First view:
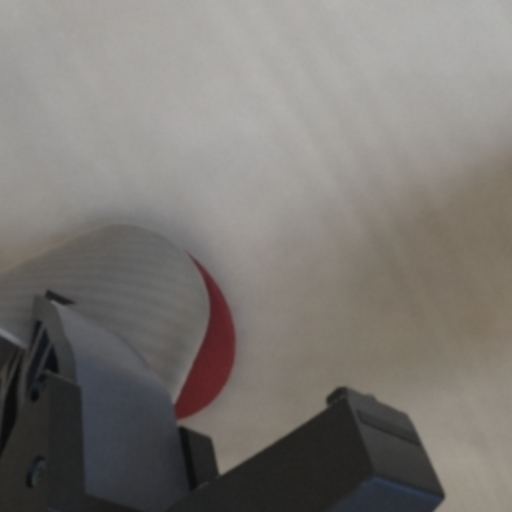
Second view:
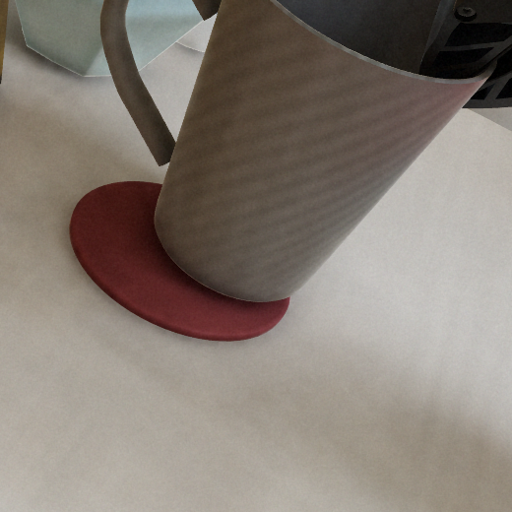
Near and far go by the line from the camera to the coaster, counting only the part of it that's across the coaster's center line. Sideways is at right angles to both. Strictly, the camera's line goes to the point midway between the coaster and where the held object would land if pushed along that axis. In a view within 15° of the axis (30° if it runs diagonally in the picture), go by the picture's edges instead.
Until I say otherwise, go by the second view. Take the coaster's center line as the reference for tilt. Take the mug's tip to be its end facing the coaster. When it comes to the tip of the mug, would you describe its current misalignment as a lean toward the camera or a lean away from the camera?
Away
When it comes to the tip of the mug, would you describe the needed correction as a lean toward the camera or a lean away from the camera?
Toward
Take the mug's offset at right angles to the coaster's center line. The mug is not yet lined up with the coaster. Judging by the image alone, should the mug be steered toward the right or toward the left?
Toward the left
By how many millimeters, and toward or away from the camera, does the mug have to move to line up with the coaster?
12.7 mm toward the camera.
